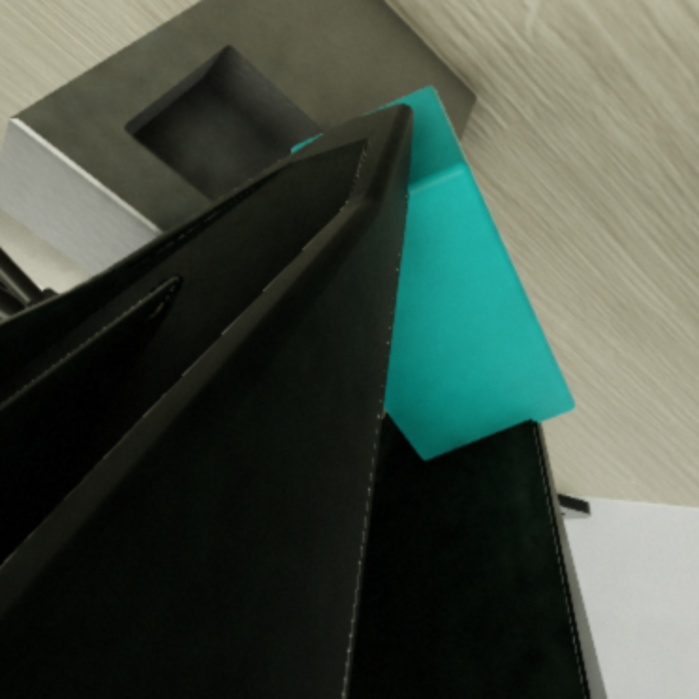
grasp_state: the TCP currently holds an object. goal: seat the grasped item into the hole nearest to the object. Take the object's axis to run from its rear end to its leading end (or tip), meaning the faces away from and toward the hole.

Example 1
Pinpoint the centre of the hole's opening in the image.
x=285, y=170
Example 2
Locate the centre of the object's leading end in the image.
x=356, y=303
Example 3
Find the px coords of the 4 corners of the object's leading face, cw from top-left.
x=290, y=145, x=408, y=331, x=426, y=469, x=262, y=252
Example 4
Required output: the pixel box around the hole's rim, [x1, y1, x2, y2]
[121, 43, 400, 313]
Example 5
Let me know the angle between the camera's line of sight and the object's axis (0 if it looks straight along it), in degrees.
72
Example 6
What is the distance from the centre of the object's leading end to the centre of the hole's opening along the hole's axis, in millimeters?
16.1
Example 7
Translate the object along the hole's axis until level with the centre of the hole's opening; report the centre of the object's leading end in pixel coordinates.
x=306, y=319
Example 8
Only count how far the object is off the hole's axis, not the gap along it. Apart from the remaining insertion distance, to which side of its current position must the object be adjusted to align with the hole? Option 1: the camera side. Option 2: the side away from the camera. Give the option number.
2
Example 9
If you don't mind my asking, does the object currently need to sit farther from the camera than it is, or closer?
farther
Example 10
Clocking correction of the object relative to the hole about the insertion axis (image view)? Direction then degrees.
CW 3 deg
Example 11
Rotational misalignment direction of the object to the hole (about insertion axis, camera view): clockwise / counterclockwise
counterclockwise
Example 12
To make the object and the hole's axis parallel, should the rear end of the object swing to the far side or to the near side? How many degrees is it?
35 degrees to the near side
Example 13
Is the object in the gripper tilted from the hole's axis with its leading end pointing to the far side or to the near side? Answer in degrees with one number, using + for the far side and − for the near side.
-35
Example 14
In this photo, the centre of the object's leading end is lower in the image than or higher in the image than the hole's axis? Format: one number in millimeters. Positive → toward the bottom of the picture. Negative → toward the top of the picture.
+27.5
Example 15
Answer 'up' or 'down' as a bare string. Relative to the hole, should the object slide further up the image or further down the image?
up
